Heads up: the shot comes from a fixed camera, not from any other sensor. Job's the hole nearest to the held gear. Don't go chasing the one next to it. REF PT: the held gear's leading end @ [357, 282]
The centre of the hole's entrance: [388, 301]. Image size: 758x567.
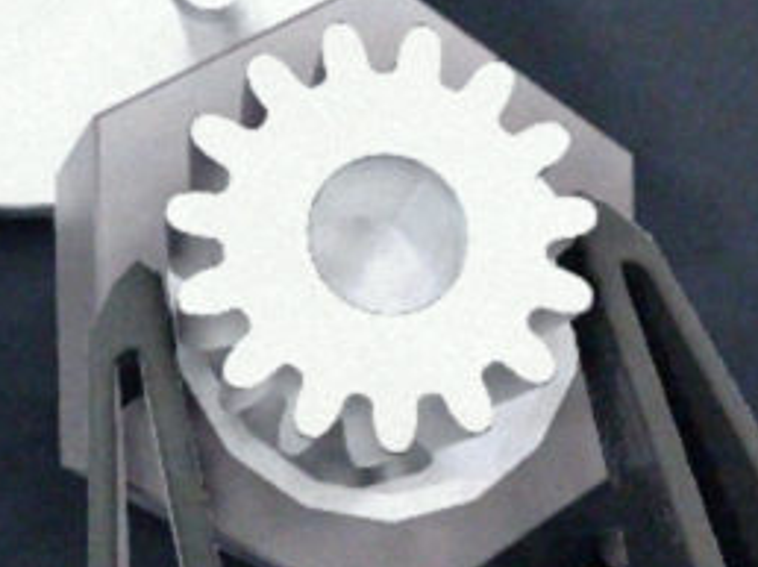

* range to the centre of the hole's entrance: 16.3 cm
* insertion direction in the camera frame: [-0.39, -0.02, 0.92]
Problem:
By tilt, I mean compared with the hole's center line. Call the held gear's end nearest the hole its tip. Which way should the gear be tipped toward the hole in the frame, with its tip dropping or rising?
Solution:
rising
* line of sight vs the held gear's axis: 12°
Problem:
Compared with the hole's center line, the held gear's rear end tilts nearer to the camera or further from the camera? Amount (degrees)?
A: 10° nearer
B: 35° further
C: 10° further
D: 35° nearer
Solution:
A
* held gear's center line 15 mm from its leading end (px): [374, 256]
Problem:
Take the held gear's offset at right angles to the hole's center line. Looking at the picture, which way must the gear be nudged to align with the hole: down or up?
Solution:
Down
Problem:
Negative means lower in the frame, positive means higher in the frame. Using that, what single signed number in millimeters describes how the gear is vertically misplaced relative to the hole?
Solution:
+3 mm
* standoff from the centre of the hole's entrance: 7 mm
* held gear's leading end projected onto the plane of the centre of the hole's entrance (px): [339, 288]
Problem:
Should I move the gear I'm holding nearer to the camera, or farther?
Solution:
I should move it farther.
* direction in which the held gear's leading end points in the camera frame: [-0.19, 0.05, 0.98]
